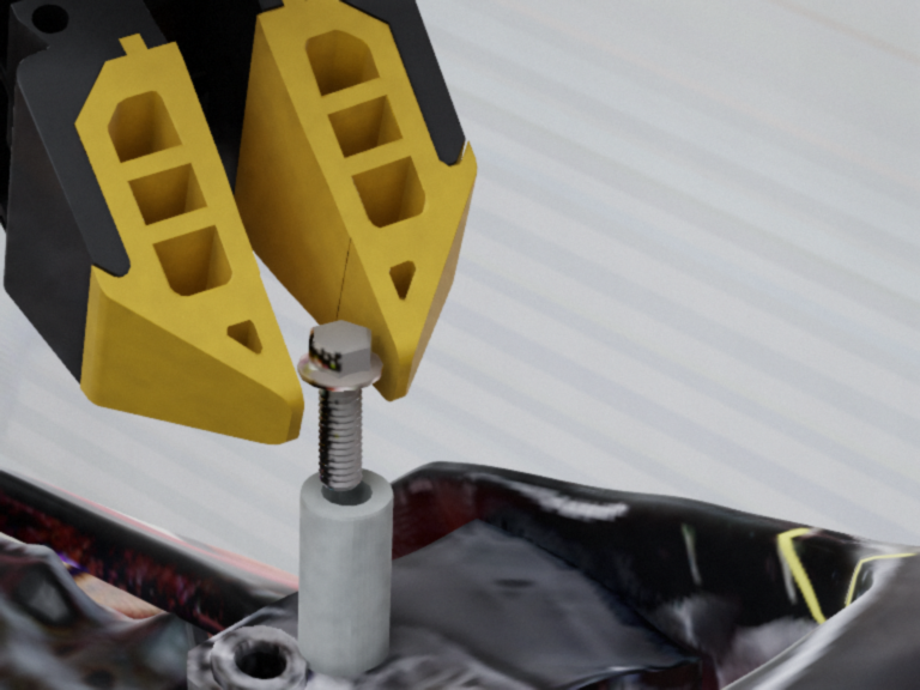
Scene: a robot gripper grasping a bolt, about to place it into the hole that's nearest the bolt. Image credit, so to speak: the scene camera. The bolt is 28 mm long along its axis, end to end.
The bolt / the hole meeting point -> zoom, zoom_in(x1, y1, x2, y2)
zoom_in(230, 330, 490, 590)
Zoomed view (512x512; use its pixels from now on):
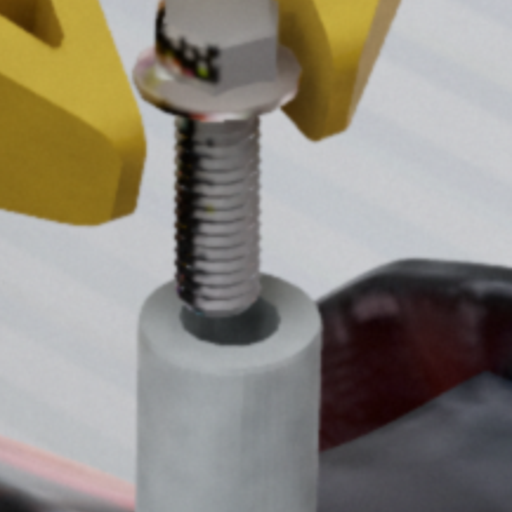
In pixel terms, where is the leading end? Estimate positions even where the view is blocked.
[218, 300]
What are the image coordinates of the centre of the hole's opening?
[230, 318]
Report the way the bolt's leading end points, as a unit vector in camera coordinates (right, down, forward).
[0.00, 0.88, 0.48]
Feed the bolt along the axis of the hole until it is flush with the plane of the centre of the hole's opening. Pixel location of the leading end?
[217, 320]
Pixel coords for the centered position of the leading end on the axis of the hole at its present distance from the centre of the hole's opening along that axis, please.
[230, 298]
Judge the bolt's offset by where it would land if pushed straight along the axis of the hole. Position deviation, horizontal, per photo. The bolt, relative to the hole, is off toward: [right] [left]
Left
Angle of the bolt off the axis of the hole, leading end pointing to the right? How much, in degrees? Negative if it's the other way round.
1.9
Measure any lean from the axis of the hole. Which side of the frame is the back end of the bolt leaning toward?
Left
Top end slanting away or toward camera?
away
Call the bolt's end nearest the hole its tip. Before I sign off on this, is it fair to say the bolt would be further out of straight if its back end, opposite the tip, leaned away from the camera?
Yes
